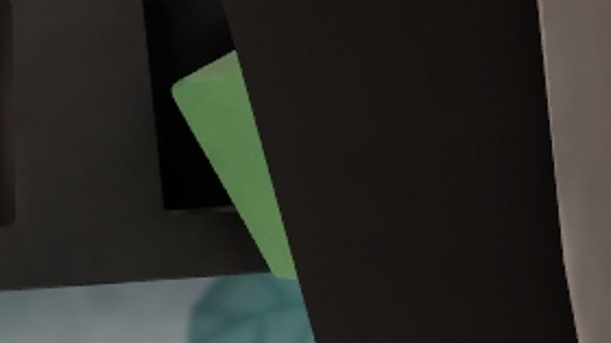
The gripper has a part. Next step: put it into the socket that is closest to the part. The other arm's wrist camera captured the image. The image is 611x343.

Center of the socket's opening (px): x=254, y=96
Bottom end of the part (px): x=310, y=136
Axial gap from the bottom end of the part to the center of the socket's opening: 7.9 mm
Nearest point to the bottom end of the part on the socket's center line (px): x=271, y=93
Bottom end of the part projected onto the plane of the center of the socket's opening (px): x=292, y=138

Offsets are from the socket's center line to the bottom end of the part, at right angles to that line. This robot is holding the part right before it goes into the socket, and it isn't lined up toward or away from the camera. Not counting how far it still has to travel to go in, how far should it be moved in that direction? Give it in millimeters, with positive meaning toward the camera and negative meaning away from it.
+6.3 mm

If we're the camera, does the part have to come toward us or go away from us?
toward us

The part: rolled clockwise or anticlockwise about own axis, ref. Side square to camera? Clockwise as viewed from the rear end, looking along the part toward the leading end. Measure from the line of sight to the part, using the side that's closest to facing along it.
Anticlockwise

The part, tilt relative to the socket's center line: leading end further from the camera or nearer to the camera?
Nearer

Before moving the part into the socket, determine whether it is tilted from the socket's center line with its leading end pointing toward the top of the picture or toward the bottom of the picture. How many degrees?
1.8° down

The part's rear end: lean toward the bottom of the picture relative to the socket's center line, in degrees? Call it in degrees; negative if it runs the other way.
-1.8

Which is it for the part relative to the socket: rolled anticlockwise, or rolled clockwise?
Anticlockwise

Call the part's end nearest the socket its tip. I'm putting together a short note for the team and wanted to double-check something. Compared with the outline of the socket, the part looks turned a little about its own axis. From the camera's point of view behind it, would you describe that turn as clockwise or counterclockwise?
Counterclockwise

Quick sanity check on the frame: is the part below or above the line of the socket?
Below
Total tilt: 4.7°
